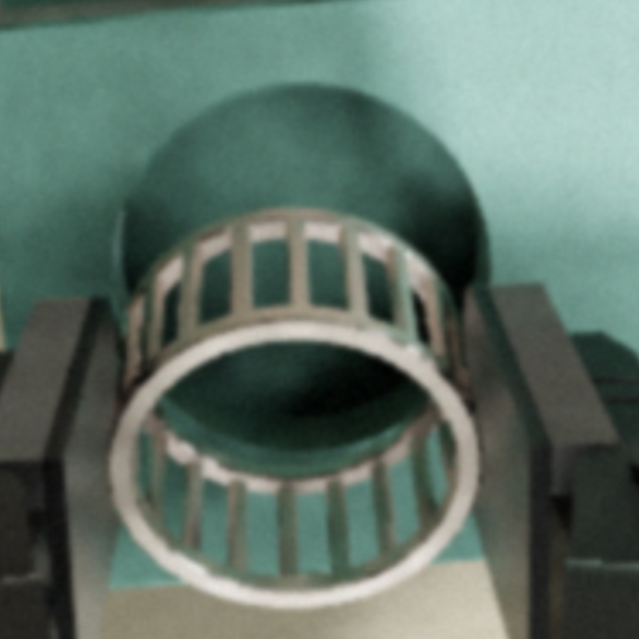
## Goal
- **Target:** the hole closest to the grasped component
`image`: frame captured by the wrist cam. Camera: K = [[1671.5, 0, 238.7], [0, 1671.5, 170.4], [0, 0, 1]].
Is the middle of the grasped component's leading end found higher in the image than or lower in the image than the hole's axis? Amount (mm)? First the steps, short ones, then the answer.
Leading end at [289, 350], hole at [301, 270]
Gap along the axis ≈ 7.3 mm
Pushed straight in, it lands at [288, 330]
Its miss has a component of 59.5 px down in the image
Scale that way ≈ 9.54 px/mm
Offset = 59.5 / 9.54 = 6.2 mm
Answer: lower, 6.2 mm
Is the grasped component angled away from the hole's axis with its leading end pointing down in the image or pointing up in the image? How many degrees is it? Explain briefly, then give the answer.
Leading end at [289, 350]
10 mm back along its center line: [292, 415]
If it were straight, that would be at [291, 382]
The difference has a component of 35.6 px down in the image
At about 10.41 px/mm, that's 35.6 / 10.41 = 3.4 mm
Its tail end leans asin(3.4 / 10) = 20° that way, so its leading end points up in the image
Answer: up, 20 deg
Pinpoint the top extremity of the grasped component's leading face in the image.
[292, 205]
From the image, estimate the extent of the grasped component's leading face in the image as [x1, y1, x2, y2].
[118, 205, 459, 481]
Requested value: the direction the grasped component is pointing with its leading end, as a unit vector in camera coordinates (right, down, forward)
[0.00, -0.51, 0.86]
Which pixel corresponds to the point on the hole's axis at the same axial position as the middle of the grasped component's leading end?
[303, 288]
